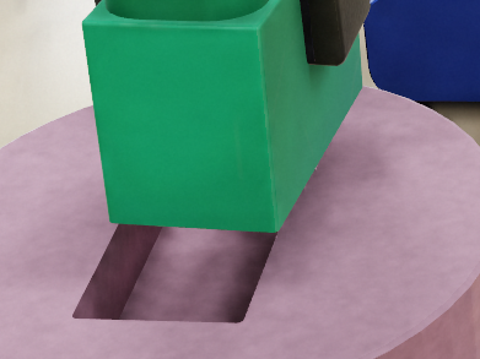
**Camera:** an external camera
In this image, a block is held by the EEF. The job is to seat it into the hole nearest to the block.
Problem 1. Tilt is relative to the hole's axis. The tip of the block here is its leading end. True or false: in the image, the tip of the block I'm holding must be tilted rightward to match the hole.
True
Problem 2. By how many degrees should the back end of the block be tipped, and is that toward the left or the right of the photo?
3.2°, toward the left.
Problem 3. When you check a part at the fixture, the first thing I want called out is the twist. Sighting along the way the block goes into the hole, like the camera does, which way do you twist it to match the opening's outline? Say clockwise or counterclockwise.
counterclockwise
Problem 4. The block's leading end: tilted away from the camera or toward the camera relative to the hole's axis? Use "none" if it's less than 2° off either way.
Toward
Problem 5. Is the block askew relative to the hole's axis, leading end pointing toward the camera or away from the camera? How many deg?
5.2° toward
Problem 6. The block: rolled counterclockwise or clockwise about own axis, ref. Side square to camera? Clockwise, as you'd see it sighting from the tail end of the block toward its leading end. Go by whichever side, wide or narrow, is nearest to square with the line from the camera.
Clockwise
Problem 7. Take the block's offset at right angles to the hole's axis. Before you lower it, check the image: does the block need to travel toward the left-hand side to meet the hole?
Yes
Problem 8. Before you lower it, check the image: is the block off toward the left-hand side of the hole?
No
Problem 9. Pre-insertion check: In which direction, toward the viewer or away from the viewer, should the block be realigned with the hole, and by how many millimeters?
Toward the viewer, 2.1 mm
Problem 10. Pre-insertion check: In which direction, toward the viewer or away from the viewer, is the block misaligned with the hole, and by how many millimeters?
Away from the viewer, 2.1 mm
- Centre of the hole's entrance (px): (200, 221)
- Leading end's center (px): (243, 150)
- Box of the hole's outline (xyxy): [70, 134, 315, 323]
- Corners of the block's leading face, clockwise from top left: (214, 80), (363, 85), (277, 233), (107, 223)
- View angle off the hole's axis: 57.8°
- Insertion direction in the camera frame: [0.12, 0.81, 0.57]
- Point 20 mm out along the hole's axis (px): (183, 130)
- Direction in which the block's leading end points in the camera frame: [0.07, 0.87, 0.49]
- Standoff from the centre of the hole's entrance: 12.5 mm
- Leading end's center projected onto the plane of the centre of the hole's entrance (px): (252, 206)
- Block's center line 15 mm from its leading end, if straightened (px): (232, 80)
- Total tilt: 6.1°
